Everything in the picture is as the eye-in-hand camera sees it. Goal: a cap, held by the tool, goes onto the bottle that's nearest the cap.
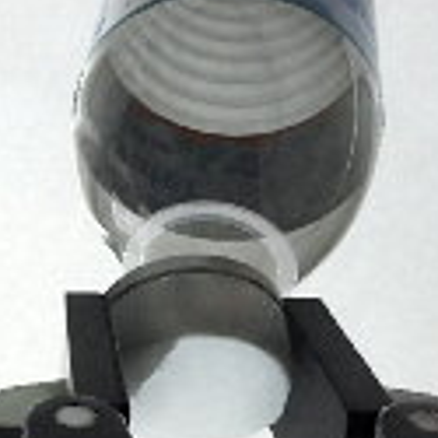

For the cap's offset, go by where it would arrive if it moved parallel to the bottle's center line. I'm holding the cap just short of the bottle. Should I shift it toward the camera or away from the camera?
I should shift it away from the camera.
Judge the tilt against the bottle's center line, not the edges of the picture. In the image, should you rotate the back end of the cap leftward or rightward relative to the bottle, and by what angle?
Leftward, 10°
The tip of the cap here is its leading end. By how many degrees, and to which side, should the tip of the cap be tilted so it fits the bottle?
10° to the right
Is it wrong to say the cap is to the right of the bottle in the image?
Yes
